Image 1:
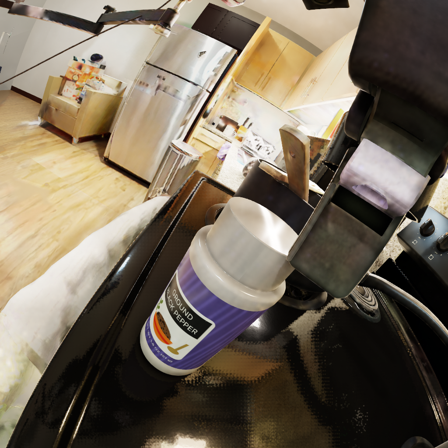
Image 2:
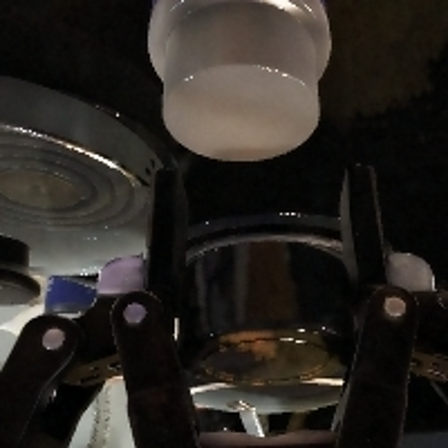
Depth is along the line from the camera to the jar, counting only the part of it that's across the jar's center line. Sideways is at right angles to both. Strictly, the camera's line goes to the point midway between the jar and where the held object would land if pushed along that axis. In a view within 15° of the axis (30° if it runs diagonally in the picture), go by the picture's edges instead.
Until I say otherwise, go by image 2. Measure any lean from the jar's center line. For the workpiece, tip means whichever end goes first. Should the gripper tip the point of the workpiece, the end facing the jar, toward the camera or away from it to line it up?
Toward the camera

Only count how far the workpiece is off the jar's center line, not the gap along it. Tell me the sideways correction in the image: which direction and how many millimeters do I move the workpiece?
Left, 4.8 mm

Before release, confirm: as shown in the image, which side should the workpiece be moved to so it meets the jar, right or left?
Left

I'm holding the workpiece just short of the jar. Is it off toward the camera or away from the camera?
It's off away from the camera.

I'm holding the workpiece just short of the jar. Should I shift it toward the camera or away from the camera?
I should shift it toward the camera.

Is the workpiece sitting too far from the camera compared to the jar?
Yes
